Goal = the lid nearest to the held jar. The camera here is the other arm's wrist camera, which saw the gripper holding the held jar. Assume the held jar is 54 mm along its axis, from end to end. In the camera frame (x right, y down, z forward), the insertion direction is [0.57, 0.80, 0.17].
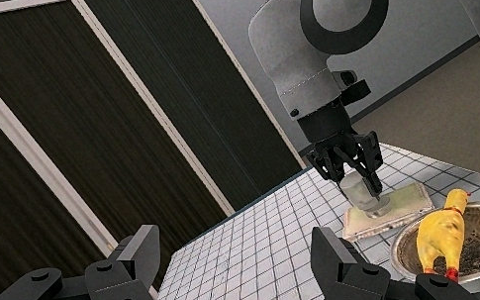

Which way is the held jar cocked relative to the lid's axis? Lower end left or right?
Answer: Right

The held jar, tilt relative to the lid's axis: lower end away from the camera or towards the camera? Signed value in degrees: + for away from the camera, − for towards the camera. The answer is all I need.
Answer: 3

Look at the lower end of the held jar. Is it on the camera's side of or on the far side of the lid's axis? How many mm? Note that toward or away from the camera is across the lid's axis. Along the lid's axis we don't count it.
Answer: Unclear from this view: probably between 1.0 mm to the camera's side and 15.0 mm to the far side. I'd look again from closer, or from another side.
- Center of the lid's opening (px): [376, 203]
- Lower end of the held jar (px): [368, 201]
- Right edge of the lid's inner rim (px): [388, 197]
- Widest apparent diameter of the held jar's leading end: 25 px
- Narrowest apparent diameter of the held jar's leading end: 12 px
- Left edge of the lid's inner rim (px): [364, 209]
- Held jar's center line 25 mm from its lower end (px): [360, 191]
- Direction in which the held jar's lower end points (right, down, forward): [0.62, 0.76, 0.20]
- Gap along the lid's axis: 5.6 mm
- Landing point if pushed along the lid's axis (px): [370, 204]
